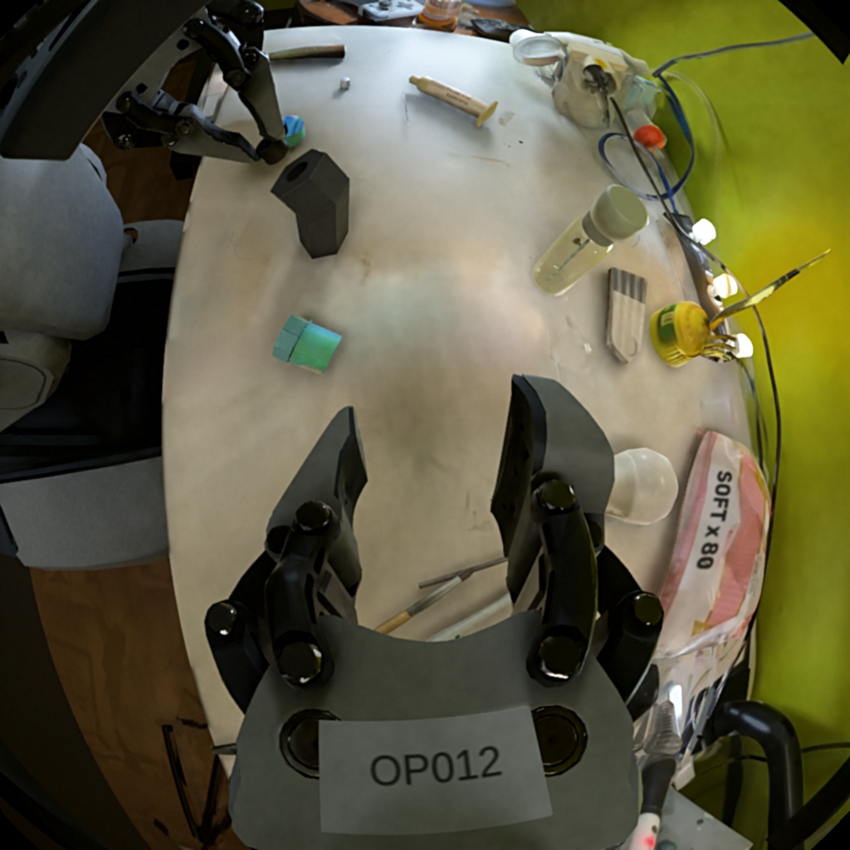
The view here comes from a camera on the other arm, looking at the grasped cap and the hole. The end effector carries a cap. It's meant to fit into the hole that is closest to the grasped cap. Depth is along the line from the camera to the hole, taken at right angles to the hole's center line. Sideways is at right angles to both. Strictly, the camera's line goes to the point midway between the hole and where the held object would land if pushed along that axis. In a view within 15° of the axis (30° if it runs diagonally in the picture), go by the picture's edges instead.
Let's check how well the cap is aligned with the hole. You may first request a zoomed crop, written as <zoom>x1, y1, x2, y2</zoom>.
<zoom>230, 110, 330, 210</zoom>
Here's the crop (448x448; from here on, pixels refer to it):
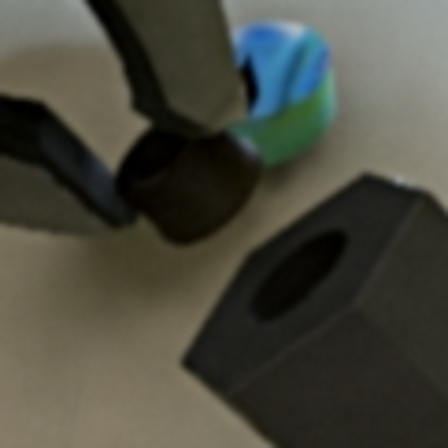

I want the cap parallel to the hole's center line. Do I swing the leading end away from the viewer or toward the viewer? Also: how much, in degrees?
Toward, 12°

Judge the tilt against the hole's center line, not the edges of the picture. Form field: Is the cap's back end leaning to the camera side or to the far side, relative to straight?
The back end leans 12° to the camera side.

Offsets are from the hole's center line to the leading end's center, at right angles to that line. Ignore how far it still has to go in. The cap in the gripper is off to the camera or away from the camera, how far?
To the camera, 3.4 mm.

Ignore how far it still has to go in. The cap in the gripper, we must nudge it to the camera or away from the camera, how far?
Away from the camera, 3.4 mm.
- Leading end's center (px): [214, 197]
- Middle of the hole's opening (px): [296, 276]
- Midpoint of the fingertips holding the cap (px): [200, 192]
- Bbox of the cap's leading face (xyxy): [164, 146, 266, 249]
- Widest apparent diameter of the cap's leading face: 131 px
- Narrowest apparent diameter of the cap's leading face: 61 px
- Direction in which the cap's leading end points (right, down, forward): [0.35, 0.07, 0.93]

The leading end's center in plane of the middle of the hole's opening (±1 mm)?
No
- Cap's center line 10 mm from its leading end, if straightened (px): [162, 147]
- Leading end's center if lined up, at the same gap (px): [209, 191]
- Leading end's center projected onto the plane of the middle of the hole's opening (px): [302, 282]
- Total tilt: 13°
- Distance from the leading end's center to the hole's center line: 3.4 mm
